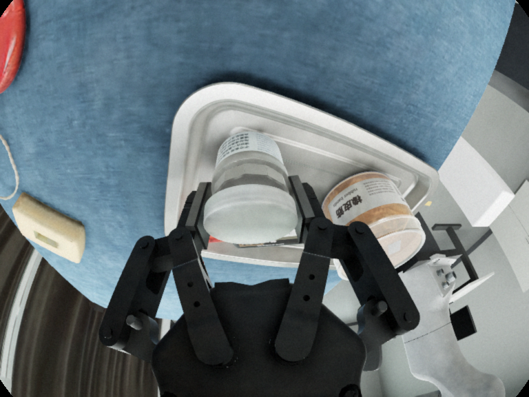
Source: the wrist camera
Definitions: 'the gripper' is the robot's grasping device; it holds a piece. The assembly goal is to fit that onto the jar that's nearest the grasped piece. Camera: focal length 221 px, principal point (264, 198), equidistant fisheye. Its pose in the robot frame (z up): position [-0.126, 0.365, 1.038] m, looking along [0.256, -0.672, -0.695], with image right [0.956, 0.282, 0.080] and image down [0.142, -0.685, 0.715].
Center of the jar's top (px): (251, 203)
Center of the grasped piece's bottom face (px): (250, 210)
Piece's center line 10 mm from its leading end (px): (250, 226)
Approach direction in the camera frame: [-0.08, -0.71, 0.69]
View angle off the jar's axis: 47 degrees
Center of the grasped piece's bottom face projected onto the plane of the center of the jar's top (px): (249, 203)
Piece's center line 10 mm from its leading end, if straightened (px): (250, 224)

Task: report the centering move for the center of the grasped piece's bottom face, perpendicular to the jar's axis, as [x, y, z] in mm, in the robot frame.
[0.9, 0.3, 0.0]

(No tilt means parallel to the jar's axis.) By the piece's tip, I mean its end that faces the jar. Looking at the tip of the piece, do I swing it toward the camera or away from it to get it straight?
Away

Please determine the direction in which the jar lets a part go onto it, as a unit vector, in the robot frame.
[0.00, 0.00, -1.00]

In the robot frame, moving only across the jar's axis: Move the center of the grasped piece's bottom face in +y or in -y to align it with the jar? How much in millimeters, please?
+y, 0.3 mm

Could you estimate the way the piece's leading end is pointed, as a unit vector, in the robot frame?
[-0.05, 0.20, -0.98]

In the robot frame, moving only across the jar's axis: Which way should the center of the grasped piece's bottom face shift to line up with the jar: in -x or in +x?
+x
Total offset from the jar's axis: 1.0 mm
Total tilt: 12 degrees
